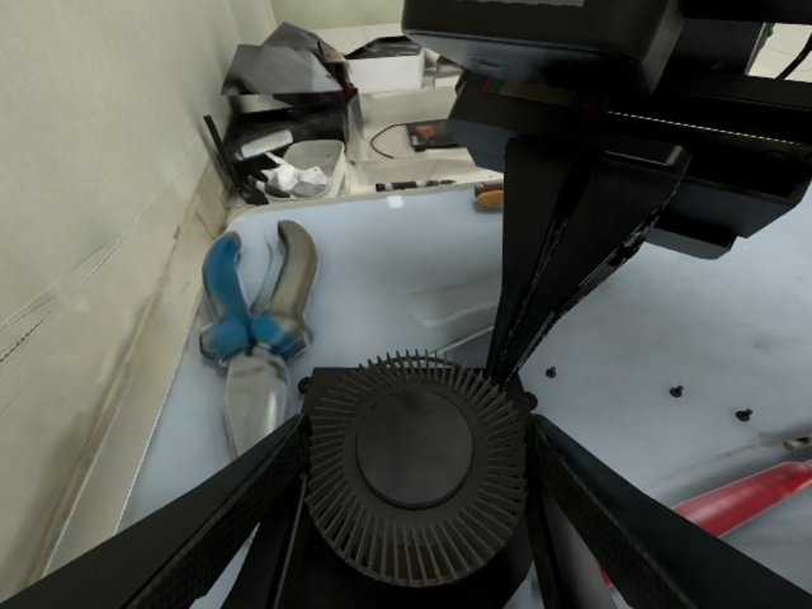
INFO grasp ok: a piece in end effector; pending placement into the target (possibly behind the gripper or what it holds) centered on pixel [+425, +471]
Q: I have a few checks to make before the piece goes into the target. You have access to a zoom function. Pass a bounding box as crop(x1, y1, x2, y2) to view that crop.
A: crop(180, 189, 600, 609)
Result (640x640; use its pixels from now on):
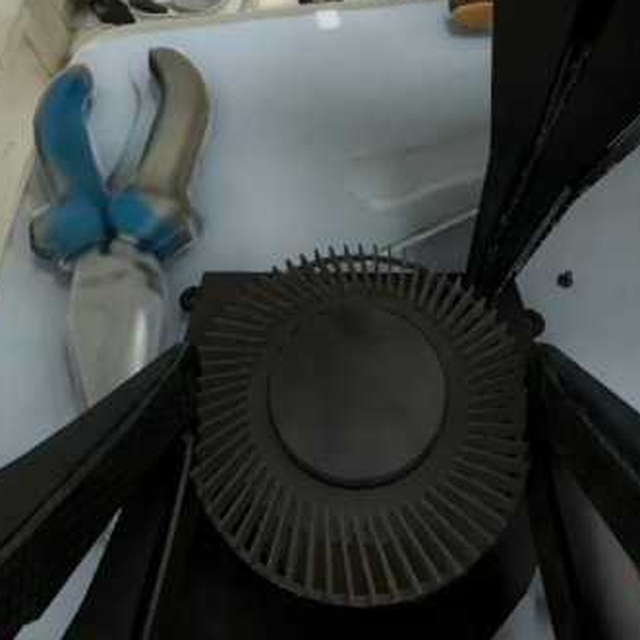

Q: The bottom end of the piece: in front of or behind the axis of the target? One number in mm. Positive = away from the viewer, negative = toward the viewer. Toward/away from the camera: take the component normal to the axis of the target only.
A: -2.8

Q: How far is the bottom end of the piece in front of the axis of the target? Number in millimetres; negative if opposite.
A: 2.8

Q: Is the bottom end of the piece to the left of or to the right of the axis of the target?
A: left

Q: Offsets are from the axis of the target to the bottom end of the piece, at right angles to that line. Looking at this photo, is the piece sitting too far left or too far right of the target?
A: It's sitting too far left.
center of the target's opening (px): [373, 430]
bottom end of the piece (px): [357, 395]
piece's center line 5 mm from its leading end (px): [356, 384]
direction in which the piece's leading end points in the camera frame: [0.04, 0.69, 0.73]
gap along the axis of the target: 28.4 mm
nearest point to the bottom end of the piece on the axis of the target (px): [370, 379]
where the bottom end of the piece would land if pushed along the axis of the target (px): [362, 445]
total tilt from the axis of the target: 2 deg
